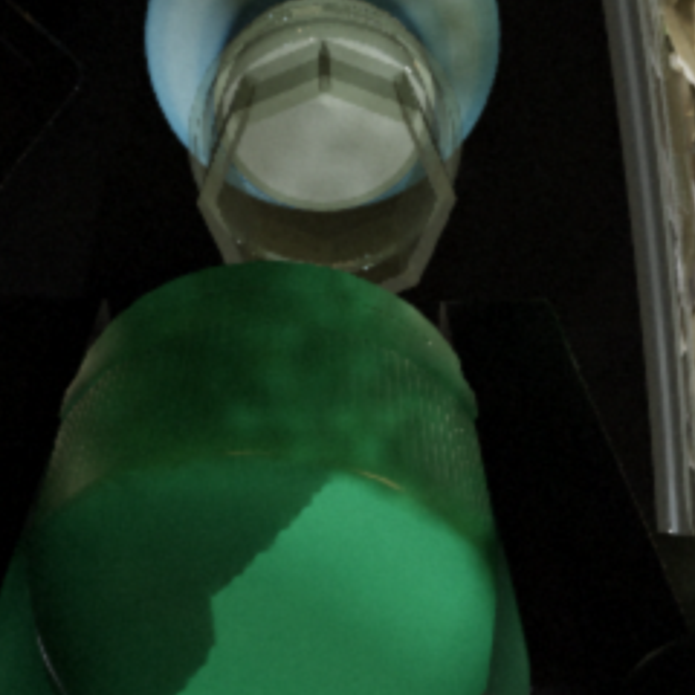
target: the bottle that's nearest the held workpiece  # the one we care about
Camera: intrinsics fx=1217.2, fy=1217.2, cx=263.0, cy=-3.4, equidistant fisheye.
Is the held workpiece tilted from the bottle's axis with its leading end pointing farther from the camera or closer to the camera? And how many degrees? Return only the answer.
Closer, 6°

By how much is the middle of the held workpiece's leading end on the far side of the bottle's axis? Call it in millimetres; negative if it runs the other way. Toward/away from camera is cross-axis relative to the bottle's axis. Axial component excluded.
6.4
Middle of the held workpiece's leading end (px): x=271, y=435
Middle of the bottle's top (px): x=326, y=201
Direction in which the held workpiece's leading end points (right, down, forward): [0.03, -0.26, 0.97]
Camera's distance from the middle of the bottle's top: 9.8 cm
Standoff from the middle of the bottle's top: 26.7 mm
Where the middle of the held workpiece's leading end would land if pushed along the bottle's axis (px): x=283, y=273
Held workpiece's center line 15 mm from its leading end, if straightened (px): x=261, y=578
